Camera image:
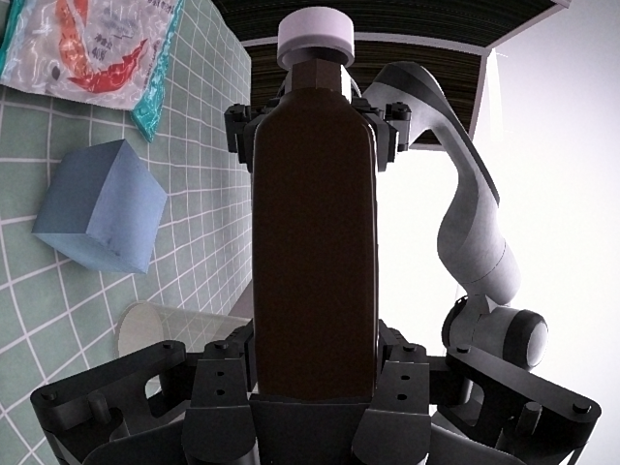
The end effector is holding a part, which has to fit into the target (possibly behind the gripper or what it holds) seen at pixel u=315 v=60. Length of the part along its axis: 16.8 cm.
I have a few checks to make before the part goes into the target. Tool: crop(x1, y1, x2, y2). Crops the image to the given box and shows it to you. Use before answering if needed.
crop(130, 0, 470, 340)
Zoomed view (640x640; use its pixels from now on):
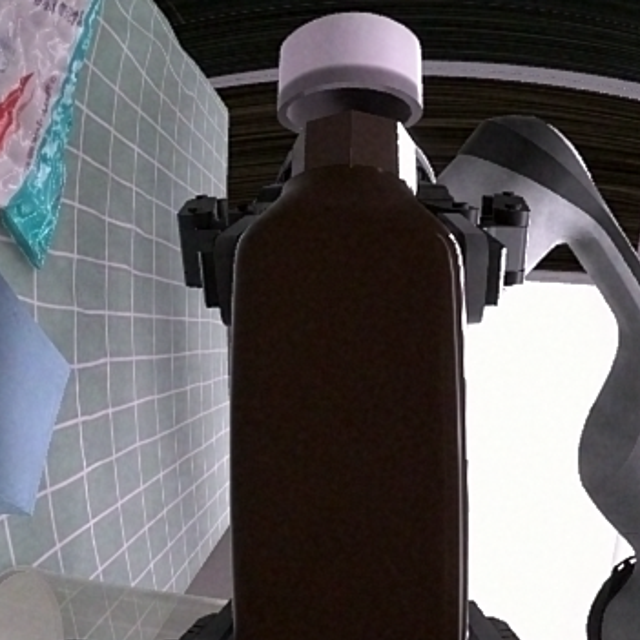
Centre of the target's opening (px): (349, 113)
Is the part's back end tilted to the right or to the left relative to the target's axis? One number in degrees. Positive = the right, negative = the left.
-1
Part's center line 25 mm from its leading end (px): (353, 230)
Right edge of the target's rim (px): (412, 113)
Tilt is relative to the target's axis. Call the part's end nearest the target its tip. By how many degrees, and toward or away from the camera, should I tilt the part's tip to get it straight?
13 degrees, toward the camera.
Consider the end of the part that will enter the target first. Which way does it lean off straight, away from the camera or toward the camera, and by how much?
Away from the camera, 13°
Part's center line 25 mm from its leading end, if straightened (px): (354, 236)
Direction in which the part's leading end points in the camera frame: [0.01, -1.00, 0.02]
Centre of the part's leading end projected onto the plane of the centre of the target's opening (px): (352, 114)
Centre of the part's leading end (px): (353, 144)
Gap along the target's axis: 9 mm
